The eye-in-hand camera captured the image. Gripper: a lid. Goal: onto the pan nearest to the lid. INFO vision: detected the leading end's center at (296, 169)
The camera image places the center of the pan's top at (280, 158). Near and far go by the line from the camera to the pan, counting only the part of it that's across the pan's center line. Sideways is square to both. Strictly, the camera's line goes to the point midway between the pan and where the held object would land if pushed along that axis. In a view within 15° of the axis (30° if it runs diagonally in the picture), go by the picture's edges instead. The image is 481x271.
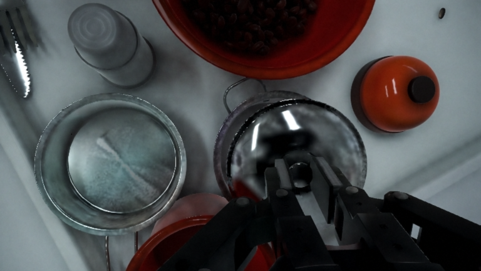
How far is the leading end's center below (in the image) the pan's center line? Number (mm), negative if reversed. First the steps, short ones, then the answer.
Leading end at (296, 169), pan at (280, 158)
Gap along the axis ≈ 25.0 mm
Pushed straight on, it lands at (283, 164)
Its miss has a component of 5.0 px toward the bottom of the picture
Scale that way ≈ 1.36 px/mm
Offset = 5.0 / 1.36 = 3.7 mm
Final answer: 3.7
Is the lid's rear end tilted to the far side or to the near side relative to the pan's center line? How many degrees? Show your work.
Leading end at (296, 169)
10 mm back along its center line: (299, 173)
If it were straight, that would be at (302, 171)
The difference has a component of 1.7 px to the near side
At about 1.56 px/mm, that's 1.7 / 1.56 = 1.1 mm
Its rear end leans asin(1.1 / 10) = 6° that way, so its leading end points to the far side
Final answer: 6° to the near side
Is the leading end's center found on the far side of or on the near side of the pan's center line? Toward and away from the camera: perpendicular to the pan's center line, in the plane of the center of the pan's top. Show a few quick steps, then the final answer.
Leading end at (296, 169), pan at (280, 158)
Gap along the axis ≈ 25.0 mm
Pushed straight on, it lands at (283, 164)
Its miss has a component of 4.9 px to the far side
Scale that way ≈ 1.3 px/mm
Offset = 4.9 / 1.3 = 3.8 mm
Final answer: Far side
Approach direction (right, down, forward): [-0.17, -0.02, 0.99]
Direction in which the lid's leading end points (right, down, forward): [0.00, -0.15, 0.99]
